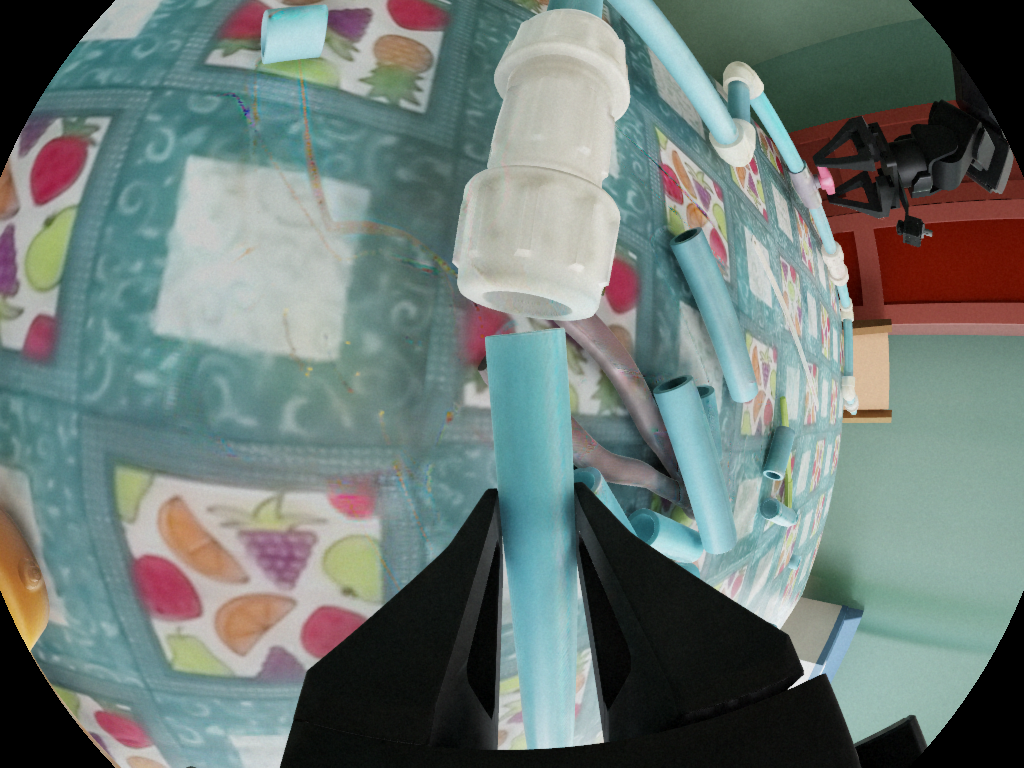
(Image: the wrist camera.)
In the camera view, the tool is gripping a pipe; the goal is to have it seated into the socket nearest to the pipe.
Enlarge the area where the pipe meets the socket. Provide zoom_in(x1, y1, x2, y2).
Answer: zoom_in(330, 240, 700, 610)
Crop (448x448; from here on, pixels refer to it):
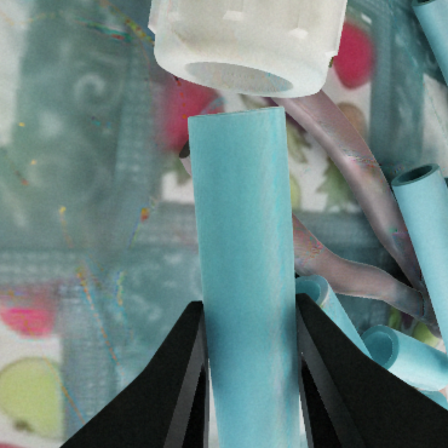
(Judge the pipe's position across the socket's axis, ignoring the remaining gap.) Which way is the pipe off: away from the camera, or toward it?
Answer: away
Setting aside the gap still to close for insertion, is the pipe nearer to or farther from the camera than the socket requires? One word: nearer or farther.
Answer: farther
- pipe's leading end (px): [235, 108]
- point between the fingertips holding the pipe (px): [249, 316]
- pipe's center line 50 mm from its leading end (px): [250, 326]
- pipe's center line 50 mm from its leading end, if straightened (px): [196, 333]
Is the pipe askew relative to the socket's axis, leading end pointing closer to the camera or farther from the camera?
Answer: closer
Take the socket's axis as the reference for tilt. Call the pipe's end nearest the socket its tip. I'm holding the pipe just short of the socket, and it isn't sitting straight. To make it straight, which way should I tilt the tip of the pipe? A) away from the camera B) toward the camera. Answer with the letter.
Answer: A
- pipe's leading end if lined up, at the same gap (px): [233, 103]
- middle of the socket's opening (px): [238, 78]
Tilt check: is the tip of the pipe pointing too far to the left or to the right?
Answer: left
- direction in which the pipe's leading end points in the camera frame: [-0.08, -0.99, -0.11]
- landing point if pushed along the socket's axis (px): [239, 85]
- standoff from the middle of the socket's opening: 5 mm
